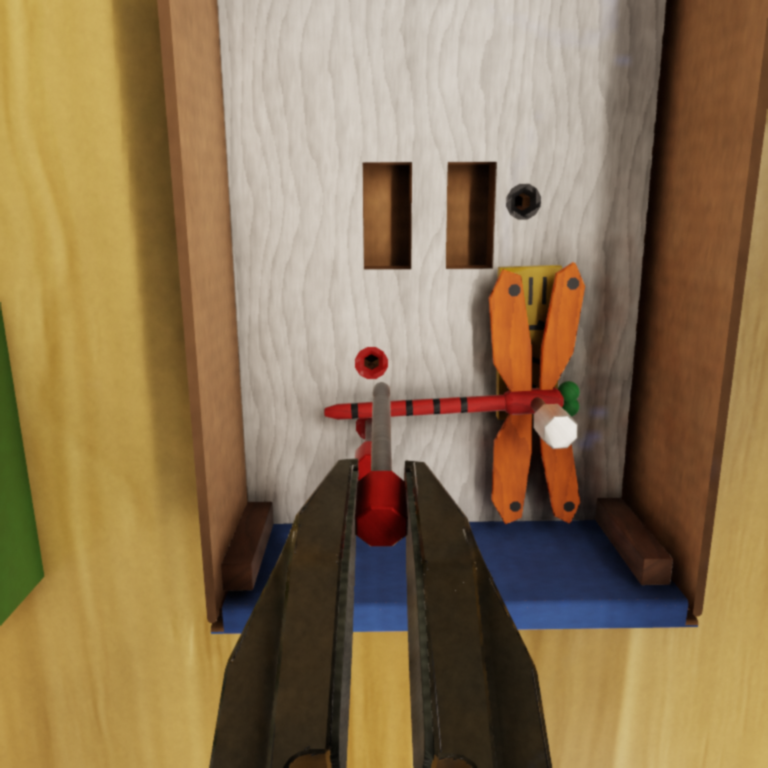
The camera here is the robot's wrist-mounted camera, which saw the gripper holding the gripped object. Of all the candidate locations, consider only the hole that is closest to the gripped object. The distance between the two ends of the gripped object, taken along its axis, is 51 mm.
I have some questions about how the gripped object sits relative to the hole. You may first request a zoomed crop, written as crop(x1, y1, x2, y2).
crop(310, 250, 520, 460)
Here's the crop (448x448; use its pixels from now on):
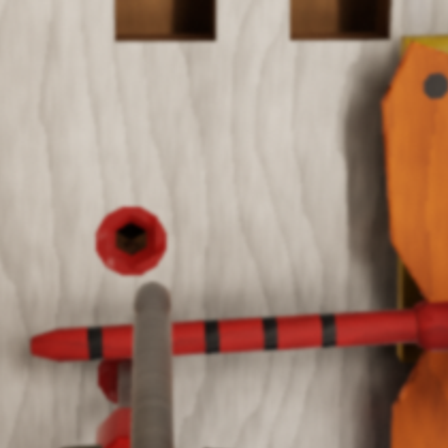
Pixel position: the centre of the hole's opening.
(131, 241)
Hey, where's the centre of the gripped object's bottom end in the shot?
(152, 286)
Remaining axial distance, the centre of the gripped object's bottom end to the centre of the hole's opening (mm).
Hard to tell from nearly end-on: roughly 27 to 49 mm. A side view would help.
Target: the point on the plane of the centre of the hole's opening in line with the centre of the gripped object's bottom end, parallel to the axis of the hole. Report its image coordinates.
(148, 204)
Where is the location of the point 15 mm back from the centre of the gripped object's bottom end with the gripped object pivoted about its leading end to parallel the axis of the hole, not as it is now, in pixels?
(154, 324)
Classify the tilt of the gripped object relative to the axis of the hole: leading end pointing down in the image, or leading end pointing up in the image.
Up
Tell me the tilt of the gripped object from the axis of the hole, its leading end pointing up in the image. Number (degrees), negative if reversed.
13.9
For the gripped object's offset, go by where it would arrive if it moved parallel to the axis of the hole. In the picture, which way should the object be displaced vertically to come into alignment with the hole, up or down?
Down
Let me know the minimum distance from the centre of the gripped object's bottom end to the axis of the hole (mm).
6
